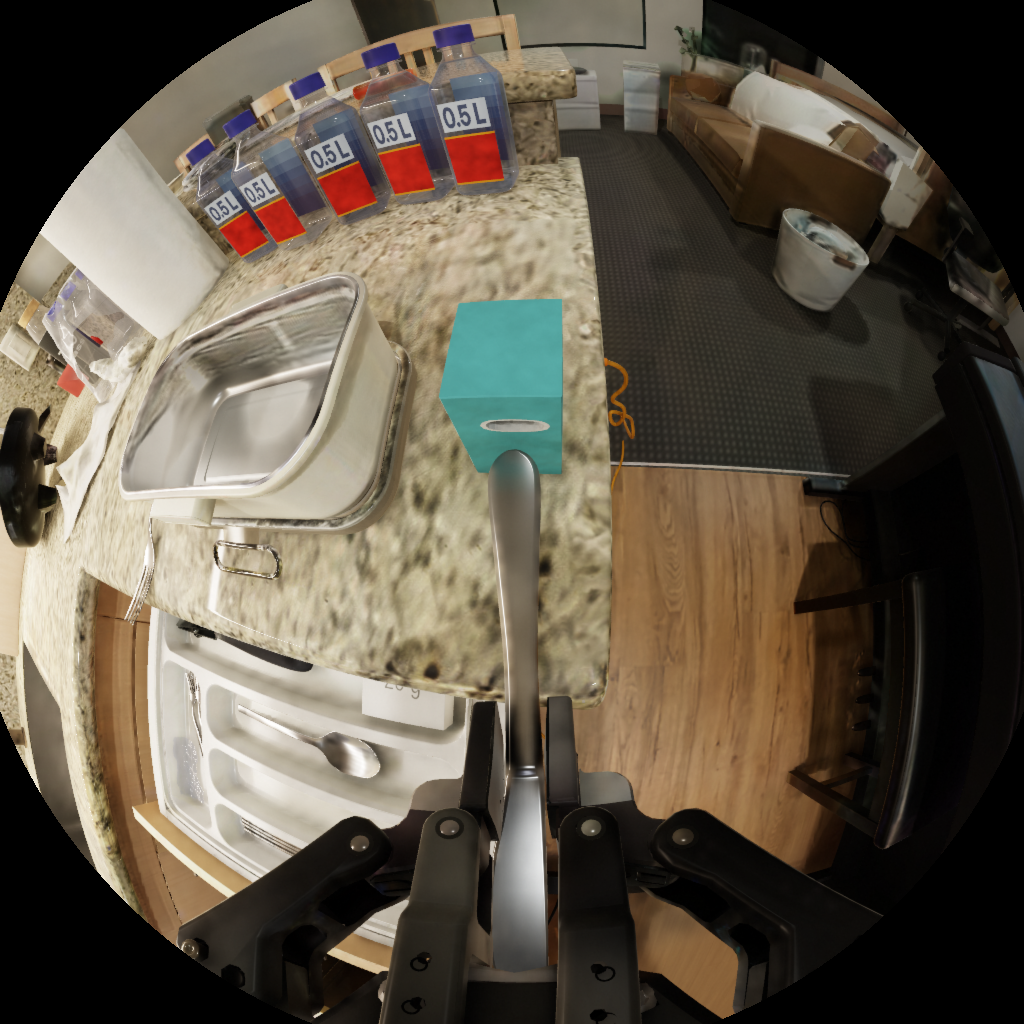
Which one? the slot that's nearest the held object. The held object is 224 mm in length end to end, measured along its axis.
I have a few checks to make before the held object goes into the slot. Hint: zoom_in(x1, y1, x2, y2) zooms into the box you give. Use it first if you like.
zoom_in(400, 410, 670, 680)
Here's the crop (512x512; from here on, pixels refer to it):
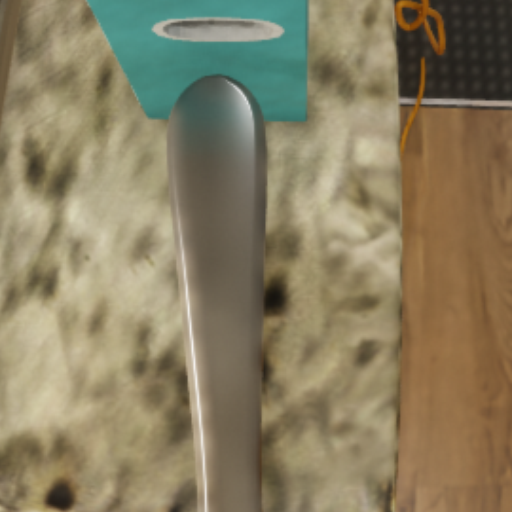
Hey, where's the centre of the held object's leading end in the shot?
(213, 76)
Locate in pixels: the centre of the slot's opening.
(217, 30)
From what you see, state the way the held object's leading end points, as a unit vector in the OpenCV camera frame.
[-0.02, -0.91, 0.42]
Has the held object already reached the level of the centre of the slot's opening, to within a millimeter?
no
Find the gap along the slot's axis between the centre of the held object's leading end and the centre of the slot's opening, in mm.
5.8
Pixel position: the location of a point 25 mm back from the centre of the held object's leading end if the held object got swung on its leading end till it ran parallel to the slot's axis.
(204, 195)
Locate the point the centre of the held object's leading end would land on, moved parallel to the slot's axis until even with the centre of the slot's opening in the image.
(215, 50)
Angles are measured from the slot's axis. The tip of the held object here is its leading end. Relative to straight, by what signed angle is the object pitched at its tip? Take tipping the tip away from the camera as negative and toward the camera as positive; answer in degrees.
-9°
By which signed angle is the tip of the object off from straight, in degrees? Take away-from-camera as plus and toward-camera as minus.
+9°
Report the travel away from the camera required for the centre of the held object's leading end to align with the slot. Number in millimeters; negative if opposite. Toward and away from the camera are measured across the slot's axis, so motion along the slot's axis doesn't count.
-8.7
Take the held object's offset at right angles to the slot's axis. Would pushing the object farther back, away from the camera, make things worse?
Yes
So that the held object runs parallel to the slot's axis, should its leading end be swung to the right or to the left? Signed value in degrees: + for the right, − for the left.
5
